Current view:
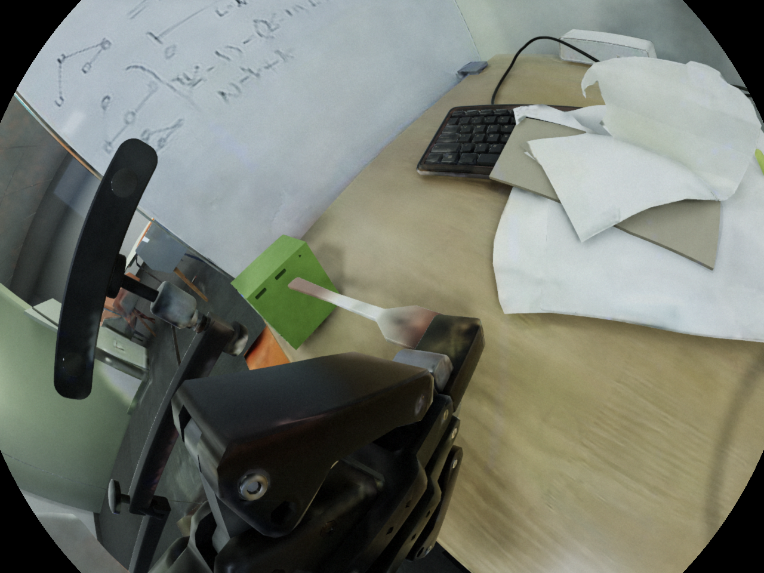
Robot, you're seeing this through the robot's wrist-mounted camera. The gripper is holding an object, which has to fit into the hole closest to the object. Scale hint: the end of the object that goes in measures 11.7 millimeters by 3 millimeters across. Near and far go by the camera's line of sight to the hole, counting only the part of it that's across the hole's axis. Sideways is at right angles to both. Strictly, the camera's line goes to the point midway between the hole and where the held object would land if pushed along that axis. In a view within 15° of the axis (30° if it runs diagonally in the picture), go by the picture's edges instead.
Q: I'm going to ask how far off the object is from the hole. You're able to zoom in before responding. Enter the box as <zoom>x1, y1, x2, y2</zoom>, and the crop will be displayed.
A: <zoom>250, 250, 350, 350</zoom>
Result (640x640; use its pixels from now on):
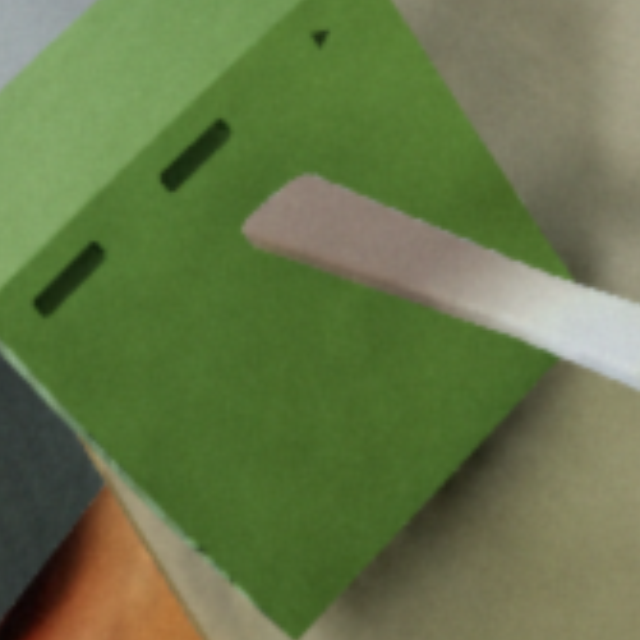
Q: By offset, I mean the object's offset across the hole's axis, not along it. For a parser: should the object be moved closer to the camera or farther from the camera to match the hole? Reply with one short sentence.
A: It should be moved farther from the camera.
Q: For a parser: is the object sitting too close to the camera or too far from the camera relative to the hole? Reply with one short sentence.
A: It is too close to the camera.
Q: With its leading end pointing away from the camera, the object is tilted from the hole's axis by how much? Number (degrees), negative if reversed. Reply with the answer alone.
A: 6
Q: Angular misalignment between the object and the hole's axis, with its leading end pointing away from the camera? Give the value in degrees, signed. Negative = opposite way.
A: 6
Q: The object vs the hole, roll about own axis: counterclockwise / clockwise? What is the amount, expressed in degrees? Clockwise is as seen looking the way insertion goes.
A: 5 degrees clockwise
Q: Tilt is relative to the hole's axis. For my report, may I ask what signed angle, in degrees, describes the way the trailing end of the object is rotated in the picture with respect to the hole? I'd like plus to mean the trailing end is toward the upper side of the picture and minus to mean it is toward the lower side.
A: +4°
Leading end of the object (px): (273,206)
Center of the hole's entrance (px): (195,155)
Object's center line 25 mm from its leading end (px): (368,243)
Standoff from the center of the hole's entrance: 29 mm
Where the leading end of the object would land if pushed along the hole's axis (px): (175,149)
